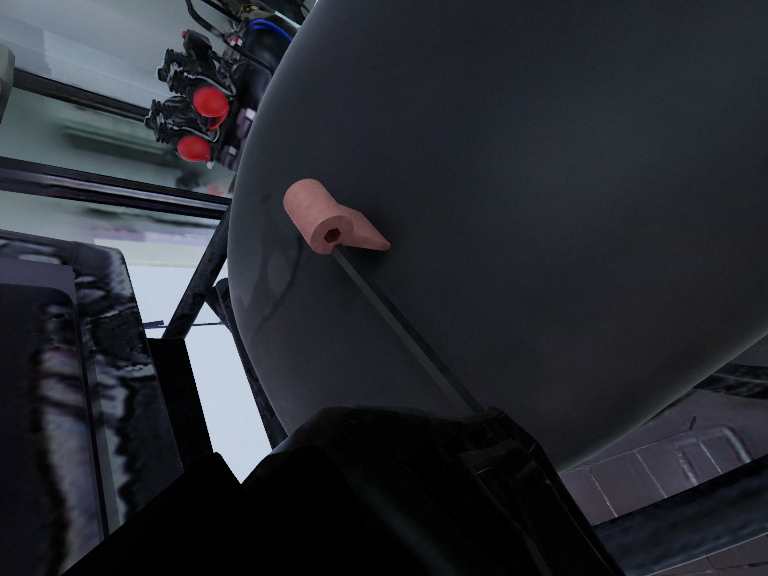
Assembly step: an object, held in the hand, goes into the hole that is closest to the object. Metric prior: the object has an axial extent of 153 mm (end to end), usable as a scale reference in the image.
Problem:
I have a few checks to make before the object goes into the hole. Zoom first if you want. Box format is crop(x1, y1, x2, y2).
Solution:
crop(300, 220, 400, 320)
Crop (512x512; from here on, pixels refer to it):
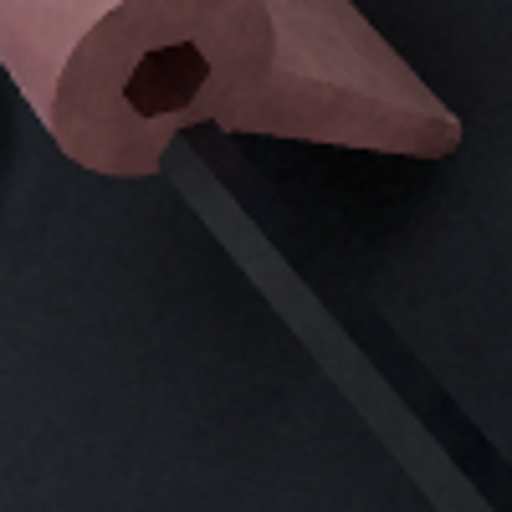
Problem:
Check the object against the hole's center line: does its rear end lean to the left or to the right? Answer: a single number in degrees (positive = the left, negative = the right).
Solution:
-2
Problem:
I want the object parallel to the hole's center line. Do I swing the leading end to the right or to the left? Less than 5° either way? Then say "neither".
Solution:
neither
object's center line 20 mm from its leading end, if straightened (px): (343, 352)
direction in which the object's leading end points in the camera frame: [-0.56, -0.65, 0.51]
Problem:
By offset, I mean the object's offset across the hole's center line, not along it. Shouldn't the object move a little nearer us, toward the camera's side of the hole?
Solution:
Yes
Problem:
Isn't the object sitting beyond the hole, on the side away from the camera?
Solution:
Yes
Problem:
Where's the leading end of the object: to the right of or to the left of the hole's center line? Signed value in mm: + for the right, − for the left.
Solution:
-1.5
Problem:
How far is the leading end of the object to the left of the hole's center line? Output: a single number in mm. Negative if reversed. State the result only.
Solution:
1.5
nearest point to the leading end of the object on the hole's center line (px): (196, 118)
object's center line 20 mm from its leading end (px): (354, 346)
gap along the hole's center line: 4.2 mm
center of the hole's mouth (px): (167, 80)
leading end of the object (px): (192, 151)
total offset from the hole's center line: 2.8 mm
